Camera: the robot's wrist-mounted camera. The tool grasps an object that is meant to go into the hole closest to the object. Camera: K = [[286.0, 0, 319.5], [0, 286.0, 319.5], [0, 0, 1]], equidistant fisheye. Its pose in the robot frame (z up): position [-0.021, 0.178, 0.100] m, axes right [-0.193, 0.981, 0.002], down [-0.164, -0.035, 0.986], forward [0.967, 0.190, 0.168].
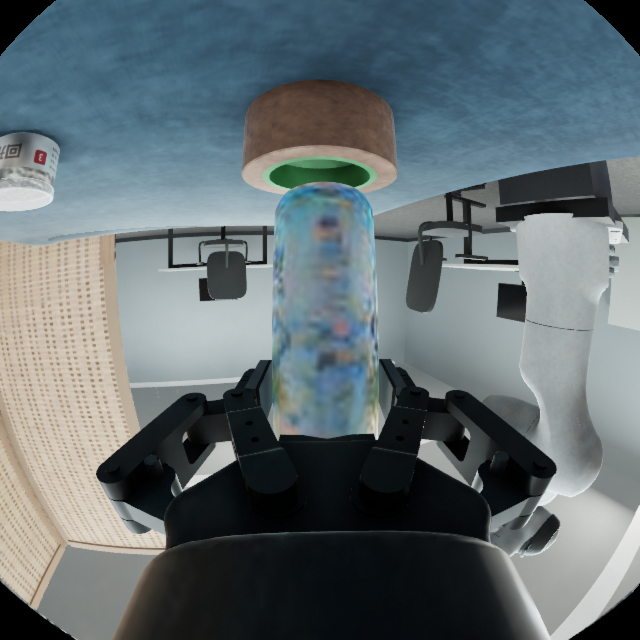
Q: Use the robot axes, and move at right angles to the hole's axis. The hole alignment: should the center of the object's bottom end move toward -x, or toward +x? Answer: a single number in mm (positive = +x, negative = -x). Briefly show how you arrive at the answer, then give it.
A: Move to the right ≈ -2.4 mm, along [-0.20, 0.98, 0.00]
Move further from the camera ≈ 7.2 mm, along [0.98, 0.20, 0.00]
x: -2.4 × -0.2 + 7.2 × 0.98 = 7.5 mm
So: 7.5
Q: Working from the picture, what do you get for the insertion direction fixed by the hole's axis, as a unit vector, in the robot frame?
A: [0.00, 0.00, -1.00]
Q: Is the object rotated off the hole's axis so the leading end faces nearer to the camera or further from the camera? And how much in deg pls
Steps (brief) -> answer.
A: If it were straight, the object would be seen about 76° from end-on
It's seen about 62° from end-on
Its rear end leans 76 - 62 = 14° nearer to the camera, so its leading end points further from the camera
So: 14 degrees further
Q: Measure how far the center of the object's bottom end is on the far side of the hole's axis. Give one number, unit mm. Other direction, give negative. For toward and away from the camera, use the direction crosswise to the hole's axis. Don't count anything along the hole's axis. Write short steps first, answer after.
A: Leading end at (323, 204), hole at (319, 177)
Gap along the axis ≈ 19.0 mm
Pushed straight in, it lands at (323, 174)
Its miss has a component of 3.8 px nearer to the camera
Scale that way ≈ 0.53 px/mm
Offset = 3.8 / 0.53 = 7.2 mm
So: -7.2
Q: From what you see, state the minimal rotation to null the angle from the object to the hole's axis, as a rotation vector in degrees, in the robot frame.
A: [-3, 15, 0]
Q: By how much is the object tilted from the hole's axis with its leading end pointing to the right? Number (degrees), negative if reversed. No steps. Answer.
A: 0
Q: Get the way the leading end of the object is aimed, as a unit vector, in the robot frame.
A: [0.25, 0.04, -0.97]
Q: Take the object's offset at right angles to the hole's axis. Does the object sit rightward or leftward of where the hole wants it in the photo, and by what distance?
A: Rightward, 2.4 mm
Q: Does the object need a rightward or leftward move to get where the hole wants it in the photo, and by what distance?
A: Leftward, 2.4 mm
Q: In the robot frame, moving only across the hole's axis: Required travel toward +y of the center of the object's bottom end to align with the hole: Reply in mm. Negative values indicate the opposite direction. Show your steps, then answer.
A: Move to the right ≈ -2.4 mm, along [-0.20, 0.98, 0.00]
Move further from the camera ≈ 7.2 mm, along [0.98, 0.20, 0.00]
y: -2.4 × 0.98 + 7.2 × 0.2 = -0.9 mm
So: -0.9
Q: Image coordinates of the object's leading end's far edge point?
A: (323, 222)
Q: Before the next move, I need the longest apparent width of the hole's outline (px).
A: 101
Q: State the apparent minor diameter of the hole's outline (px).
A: 32
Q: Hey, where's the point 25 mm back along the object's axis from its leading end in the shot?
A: (324, 243)
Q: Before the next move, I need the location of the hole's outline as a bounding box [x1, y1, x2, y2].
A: [269, 159, 369, 191]
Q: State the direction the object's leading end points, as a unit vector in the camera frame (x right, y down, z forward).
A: [-0.01, -1.00, 0.09]
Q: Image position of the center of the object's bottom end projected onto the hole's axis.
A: (319, 206)
